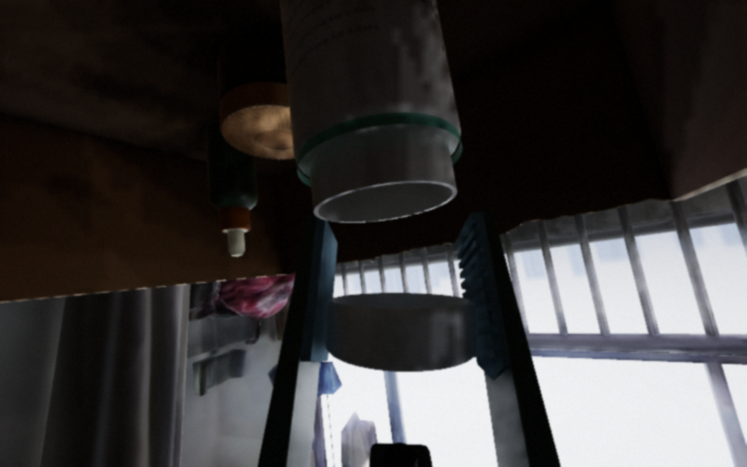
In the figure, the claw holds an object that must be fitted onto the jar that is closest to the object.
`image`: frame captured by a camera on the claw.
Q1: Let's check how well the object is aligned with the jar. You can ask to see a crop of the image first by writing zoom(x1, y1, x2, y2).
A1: zoom(200, 120, 500, 420)
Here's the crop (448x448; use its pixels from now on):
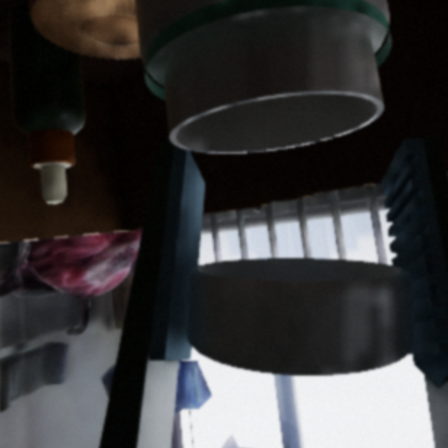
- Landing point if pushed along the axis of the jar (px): x=279, y=145
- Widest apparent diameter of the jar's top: 218 px
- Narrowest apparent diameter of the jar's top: 54 px
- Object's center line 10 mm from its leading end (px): x=297, y=310
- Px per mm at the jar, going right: 4.9
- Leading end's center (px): x=296, y=266
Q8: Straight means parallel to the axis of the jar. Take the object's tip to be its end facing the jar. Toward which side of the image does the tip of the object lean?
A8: Right
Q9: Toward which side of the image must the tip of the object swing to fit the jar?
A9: Left
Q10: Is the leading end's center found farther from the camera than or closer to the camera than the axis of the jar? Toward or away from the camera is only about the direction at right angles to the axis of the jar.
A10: Farther
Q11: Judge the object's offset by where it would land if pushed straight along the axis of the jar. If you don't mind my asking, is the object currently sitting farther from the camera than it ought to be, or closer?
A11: farther
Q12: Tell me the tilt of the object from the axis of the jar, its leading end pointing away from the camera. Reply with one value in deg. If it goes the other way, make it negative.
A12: 0
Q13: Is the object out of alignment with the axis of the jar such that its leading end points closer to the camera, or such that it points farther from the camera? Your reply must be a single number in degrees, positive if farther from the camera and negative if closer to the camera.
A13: 0
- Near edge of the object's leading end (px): x=299, y=283
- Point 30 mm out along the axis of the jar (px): x=297, y=278
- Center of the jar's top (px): x=276, y=129
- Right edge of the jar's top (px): x=382, y=114
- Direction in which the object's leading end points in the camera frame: [0.00, -0.99, 0.13]
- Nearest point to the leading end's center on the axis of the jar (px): x=297, y=275
